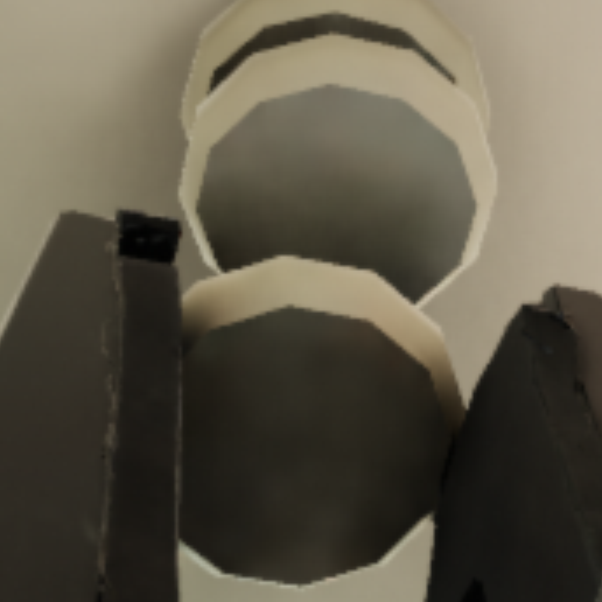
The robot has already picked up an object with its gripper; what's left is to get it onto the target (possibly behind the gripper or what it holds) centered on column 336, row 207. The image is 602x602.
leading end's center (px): x=290, y=406
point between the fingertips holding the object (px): x=314, y=352
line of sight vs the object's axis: 26°
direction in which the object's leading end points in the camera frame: [-0.09, -0.36, 0.93]
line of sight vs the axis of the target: 31°
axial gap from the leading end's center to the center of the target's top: 13 mm
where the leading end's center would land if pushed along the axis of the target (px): x=303, y=265
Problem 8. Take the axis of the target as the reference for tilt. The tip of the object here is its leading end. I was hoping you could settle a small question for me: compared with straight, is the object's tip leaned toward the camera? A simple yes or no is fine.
No
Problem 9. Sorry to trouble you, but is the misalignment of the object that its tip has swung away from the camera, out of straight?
Yes
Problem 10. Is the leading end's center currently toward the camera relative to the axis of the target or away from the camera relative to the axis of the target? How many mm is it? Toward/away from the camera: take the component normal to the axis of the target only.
away, 4 mm
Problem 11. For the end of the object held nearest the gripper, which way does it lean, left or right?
right
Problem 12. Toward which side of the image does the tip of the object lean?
Left
